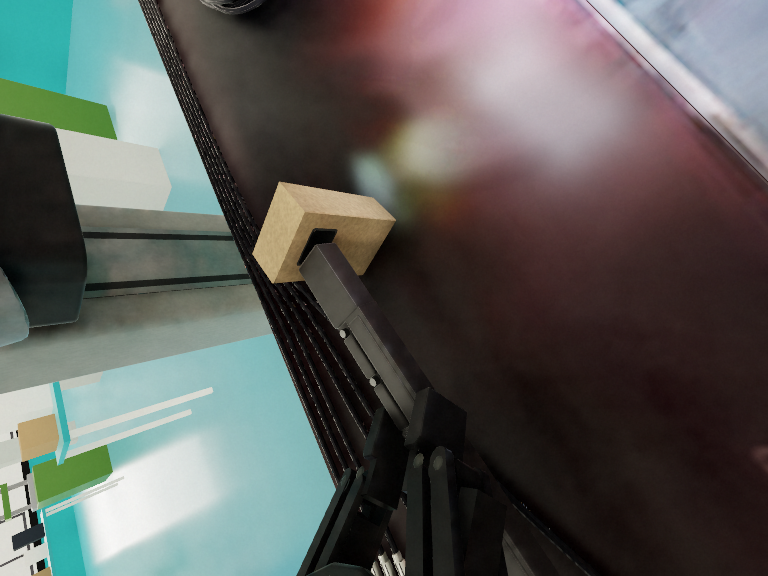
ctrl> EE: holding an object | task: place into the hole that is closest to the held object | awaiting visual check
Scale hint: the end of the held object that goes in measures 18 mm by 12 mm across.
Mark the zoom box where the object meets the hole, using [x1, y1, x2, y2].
[200, 220, 410, 430]
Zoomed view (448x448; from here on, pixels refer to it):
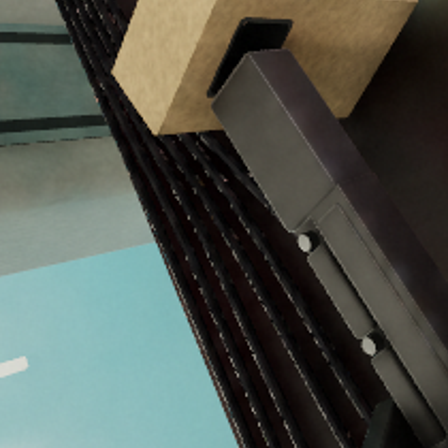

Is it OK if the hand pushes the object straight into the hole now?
No. Swing the object's rear end 5° to the right and 11° nearer to the camera, pivoting on its leading end. Shift the object 3 mm to the right. Then slide it straight in.

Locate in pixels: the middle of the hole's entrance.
[250, 58]

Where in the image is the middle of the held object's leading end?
[247, 75]

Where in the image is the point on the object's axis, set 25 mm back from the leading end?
[310, 172]

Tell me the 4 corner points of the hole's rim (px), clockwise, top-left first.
[242, 21], [290, 24], [256, 91], [209, 93]

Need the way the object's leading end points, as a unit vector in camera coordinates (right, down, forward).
[-0.55, -0.80, 0.25]

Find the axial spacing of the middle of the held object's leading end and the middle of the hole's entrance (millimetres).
3

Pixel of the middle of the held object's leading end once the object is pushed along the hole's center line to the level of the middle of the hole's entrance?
[239, 65]
